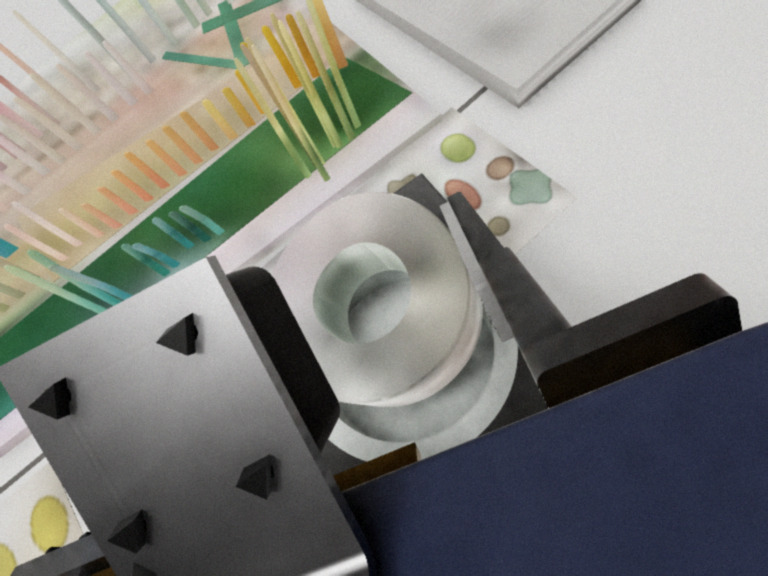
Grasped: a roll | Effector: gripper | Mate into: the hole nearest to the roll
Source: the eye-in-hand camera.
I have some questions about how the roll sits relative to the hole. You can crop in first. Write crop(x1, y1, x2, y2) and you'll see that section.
crop(210, 100, 610, 500)
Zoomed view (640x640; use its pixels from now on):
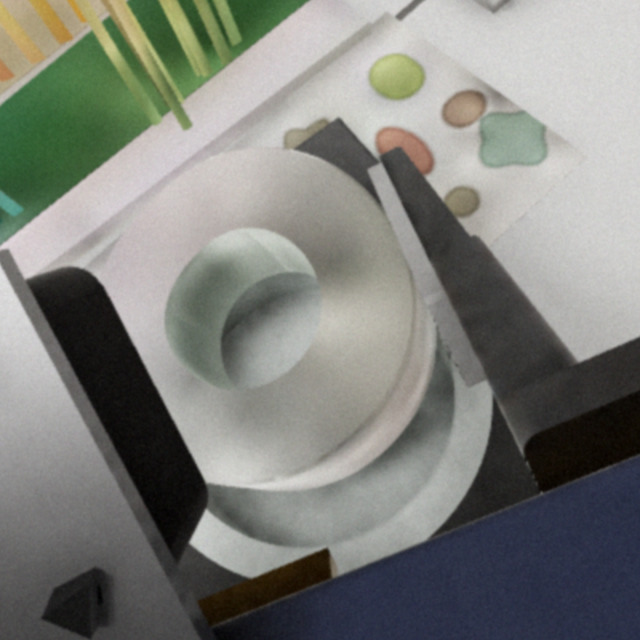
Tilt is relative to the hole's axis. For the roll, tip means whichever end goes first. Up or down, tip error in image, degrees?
Up 6°
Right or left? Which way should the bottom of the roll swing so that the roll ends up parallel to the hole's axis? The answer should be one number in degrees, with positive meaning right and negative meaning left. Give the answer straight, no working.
-4
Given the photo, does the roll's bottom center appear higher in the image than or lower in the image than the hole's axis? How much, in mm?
10 mm higher
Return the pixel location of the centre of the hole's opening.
(304, 394)
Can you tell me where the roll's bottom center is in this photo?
(287, 340)
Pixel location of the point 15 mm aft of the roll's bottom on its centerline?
(265, 324)
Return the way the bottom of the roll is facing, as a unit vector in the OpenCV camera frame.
[0.31, 0.25, 0.92]
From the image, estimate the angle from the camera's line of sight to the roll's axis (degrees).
22
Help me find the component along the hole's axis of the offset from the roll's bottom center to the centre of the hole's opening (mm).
9
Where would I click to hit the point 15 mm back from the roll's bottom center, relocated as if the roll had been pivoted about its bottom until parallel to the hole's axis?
(270, 316)
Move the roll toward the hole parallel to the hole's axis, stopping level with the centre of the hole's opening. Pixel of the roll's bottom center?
(295, 352)
